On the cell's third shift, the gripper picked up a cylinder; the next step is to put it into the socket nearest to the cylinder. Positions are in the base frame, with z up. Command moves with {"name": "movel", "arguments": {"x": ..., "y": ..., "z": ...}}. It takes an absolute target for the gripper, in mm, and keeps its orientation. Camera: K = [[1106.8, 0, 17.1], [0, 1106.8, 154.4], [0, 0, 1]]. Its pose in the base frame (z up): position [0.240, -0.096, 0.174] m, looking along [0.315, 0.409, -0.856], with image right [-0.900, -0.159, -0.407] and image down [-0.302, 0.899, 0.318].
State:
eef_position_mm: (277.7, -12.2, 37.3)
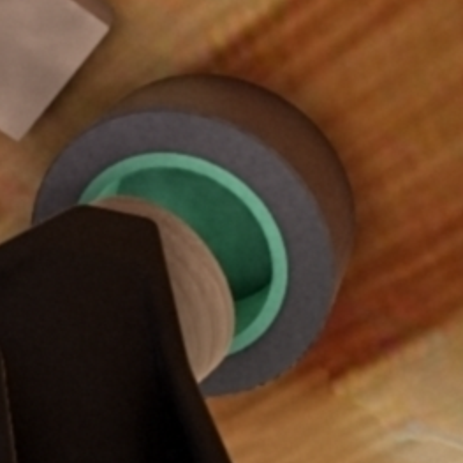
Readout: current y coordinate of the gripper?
-12.2 mm

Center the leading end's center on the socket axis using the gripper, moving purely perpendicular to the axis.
{"name": "movel", "arguments": {"x": 278.0, "y": -8.7, "z": 37.3}}
